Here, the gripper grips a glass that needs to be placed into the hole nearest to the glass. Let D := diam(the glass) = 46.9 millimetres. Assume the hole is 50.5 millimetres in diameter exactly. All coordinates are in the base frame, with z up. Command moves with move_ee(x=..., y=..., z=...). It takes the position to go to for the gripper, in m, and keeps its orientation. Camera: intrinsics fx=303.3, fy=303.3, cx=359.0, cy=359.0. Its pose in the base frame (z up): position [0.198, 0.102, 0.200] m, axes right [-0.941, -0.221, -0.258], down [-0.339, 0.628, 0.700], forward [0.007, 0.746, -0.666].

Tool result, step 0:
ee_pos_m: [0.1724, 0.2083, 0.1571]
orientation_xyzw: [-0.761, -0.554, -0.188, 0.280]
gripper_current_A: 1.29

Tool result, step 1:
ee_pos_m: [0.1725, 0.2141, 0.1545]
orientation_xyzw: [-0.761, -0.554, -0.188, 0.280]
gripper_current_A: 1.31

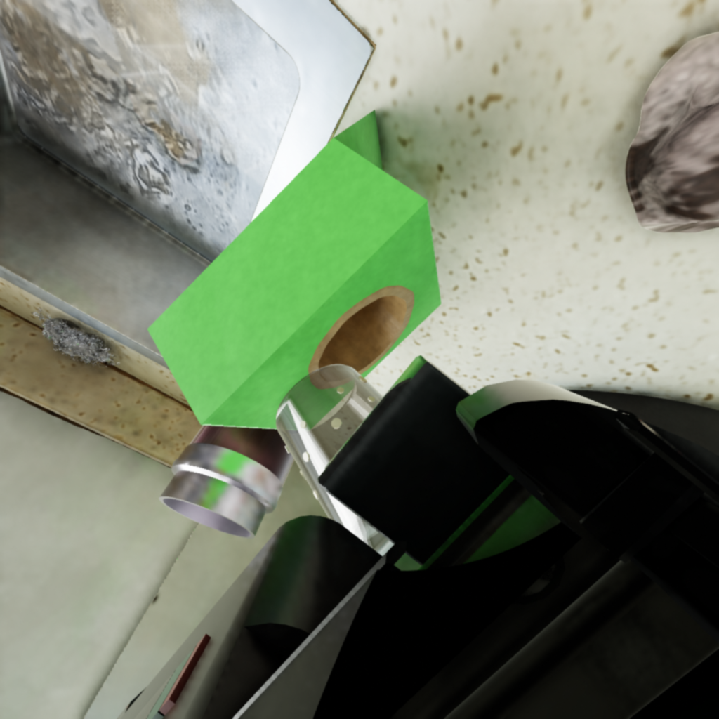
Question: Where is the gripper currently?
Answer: [0.1725, 0.2141, 0.1545]
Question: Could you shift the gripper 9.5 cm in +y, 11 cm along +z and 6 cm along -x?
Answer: move_ee(x=0.1125, y=0.3091, z=0.2645)
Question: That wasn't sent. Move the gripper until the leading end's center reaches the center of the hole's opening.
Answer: move_ee(x=0.1617, y=0.1920, z=0.1314)
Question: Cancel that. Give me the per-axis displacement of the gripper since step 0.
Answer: [0.0001, 0.0058, -0.0026]
